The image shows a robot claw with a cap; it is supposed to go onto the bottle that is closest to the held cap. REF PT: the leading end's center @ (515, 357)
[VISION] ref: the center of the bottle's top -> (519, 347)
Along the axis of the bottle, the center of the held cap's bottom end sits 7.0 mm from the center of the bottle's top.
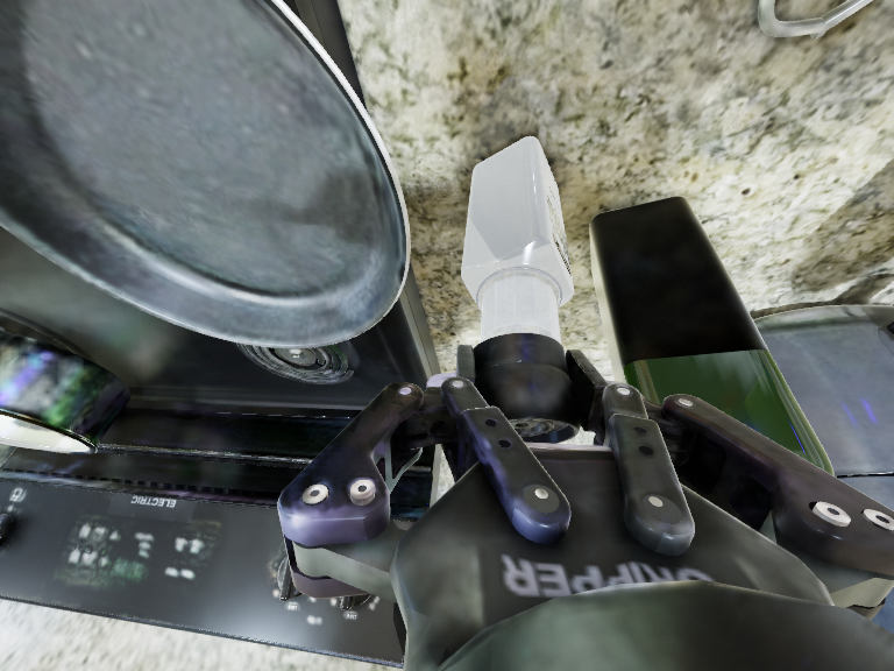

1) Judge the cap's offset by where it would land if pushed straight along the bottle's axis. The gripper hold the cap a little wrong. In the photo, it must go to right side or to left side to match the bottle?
Right side
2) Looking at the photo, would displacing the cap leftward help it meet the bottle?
No
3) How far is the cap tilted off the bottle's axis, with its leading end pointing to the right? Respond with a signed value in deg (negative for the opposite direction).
-4
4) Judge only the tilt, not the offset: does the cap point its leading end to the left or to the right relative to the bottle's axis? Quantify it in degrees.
4° left
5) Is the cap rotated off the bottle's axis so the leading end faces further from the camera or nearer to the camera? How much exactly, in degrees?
6° nearer
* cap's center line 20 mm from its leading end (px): (519, 394)
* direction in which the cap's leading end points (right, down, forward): [0.02, -0.85, 0.52]
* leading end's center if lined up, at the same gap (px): (519, 358)
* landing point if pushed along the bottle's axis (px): (515, 345)
